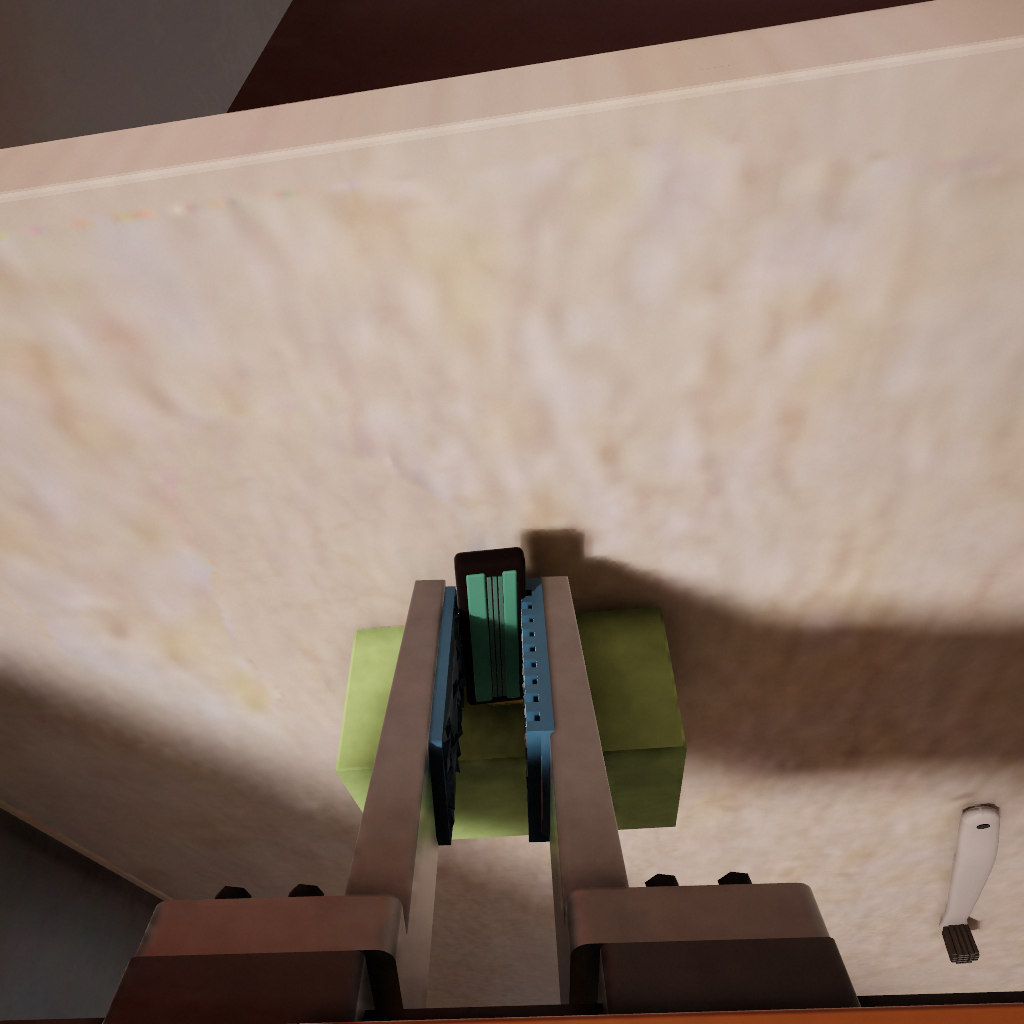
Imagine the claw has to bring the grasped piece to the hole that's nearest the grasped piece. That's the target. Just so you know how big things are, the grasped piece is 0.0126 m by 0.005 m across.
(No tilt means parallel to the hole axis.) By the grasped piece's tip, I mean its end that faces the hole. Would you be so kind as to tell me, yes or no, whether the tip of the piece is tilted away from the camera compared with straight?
No
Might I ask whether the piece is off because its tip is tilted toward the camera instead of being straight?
Yes
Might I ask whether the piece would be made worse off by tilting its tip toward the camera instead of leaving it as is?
Yes
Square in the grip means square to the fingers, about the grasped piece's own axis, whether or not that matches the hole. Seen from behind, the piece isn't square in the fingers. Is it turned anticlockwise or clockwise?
anticlockwise
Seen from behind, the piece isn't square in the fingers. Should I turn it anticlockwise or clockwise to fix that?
clockwise
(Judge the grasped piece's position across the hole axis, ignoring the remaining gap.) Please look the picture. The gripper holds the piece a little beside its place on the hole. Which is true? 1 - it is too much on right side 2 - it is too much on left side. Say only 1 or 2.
2
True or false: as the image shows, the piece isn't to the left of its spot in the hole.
False
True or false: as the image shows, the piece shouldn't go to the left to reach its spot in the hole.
True
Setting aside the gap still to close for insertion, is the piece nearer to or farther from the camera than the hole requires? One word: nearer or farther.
nearer
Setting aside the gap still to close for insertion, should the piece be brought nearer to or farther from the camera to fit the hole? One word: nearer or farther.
farther
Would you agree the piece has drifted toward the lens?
Yes
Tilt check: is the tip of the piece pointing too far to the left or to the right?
left
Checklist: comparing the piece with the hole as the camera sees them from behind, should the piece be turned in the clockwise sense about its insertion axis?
Yes
